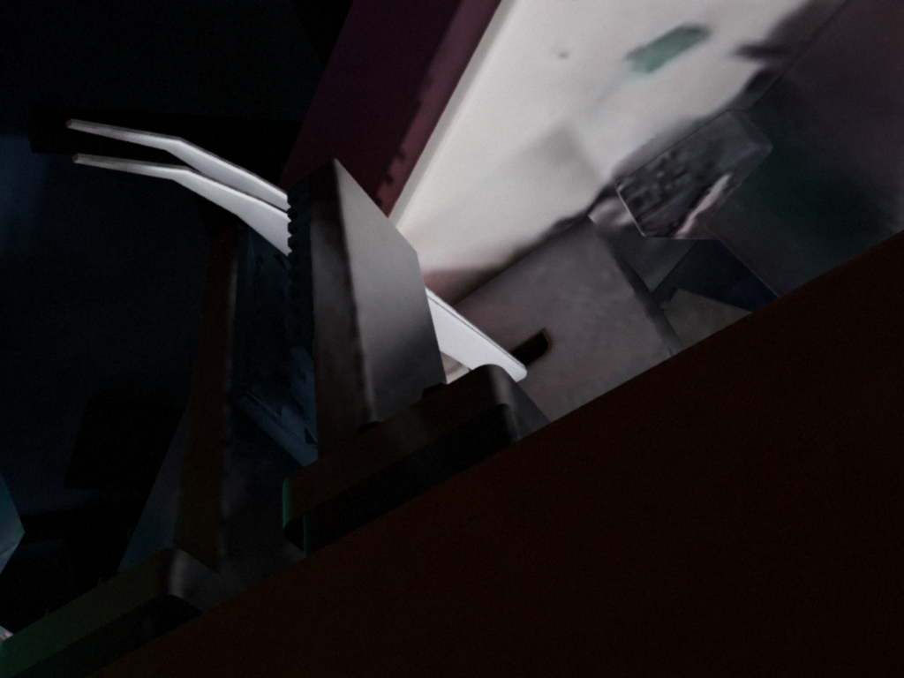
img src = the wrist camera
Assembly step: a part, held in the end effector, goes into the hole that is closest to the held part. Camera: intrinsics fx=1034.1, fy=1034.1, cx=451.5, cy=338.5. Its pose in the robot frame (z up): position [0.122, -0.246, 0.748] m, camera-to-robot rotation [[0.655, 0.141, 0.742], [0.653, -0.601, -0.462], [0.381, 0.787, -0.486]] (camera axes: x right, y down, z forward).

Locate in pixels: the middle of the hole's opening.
[527, 353]
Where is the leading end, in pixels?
[514, 378]
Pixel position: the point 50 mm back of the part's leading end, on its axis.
[418, 315]
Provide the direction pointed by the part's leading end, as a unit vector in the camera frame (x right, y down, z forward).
[0.44, 0.28, 0.85]
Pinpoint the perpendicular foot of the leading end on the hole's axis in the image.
[507, 337]
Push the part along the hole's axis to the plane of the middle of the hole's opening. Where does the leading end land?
[535, 392]
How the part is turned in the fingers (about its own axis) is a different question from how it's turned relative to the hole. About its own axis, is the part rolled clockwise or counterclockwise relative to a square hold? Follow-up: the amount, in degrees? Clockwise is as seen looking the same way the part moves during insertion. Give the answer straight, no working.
clockwise, 2°
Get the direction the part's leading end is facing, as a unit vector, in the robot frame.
[0.96, -0.28, -0.03]
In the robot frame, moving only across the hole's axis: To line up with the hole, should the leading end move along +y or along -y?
+y
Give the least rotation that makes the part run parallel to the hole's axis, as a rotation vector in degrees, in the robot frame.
[0, -1, 0]
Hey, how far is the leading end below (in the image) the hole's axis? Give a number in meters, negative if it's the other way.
0.0107
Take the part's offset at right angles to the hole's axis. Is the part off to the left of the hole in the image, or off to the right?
It's off to the right.
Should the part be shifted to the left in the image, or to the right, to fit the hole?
It should be shifted to the left.
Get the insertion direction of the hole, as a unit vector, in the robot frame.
[0.96, -0.27, 0.00]
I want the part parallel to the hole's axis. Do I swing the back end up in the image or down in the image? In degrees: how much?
up, 1°
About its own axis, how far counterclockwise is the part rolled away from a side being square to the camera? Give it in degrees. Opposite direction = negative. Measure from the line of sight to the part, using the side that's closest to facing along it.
-33
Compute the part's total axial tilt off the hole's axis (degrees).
2°
